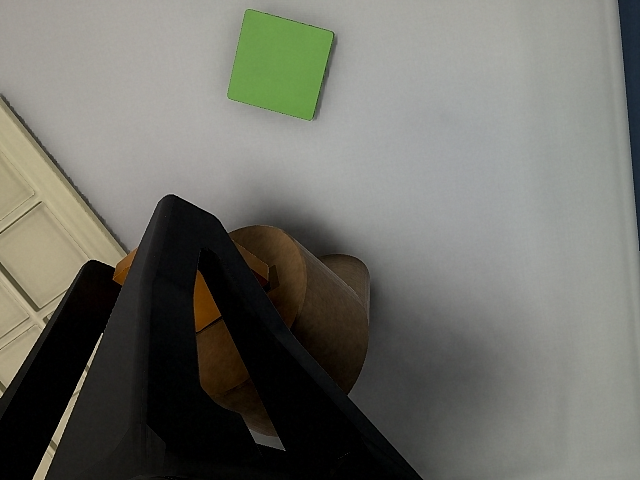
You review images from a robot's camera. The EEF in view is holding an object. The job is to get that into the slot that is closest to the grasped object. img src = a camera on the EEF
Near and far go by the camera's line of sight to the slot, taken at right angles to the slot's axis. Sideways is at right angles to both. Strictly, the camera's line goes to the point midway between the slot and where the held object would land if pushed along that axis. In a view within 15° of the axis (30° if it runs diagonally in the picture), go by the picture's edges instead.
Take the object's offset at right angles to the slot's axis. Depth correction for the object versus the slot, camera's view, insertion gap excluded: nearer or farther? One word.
farther

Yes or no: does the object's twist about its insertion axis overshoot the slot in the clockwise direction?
Yes

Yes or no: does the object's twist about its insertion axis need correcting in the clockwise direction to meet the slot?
No

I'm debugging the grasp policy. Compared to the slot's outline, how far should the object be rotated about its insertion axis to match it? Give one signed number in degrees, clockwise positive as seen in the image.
-4°

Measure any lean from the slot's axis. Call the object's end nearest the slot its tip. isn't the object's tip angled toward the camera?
yes

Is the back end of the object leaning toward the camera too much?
No

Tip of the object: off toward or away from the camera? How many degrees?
Toward, 12°
